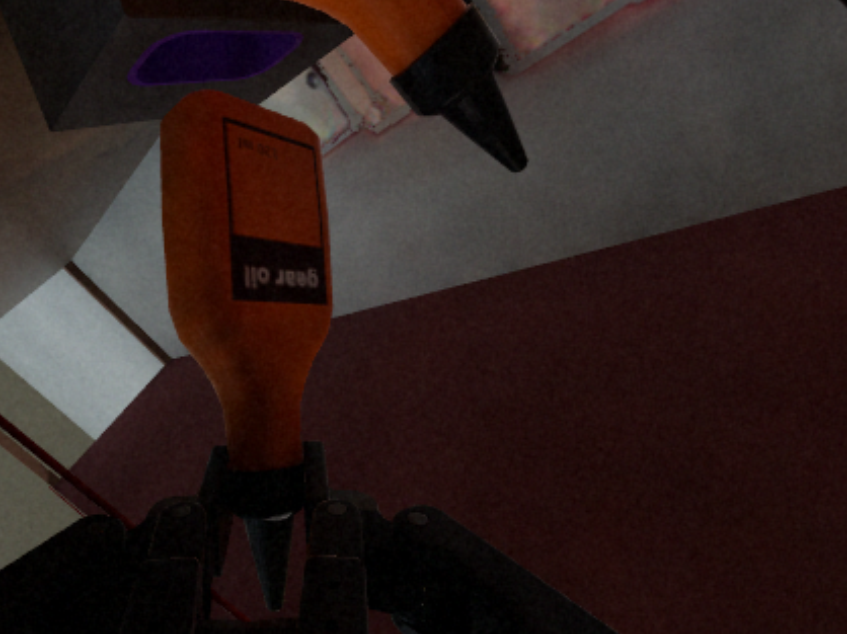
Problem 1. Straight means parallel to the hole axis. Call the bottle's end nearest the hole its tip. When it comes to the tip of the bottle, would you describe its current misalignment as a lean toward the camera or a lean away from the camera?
Away

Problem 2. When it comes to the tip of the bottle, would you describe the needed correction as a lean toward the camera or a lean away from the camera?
Toward

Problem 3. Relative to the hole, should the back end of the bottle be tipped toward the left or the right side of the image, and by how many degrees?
Toward the right side, 14 degrees
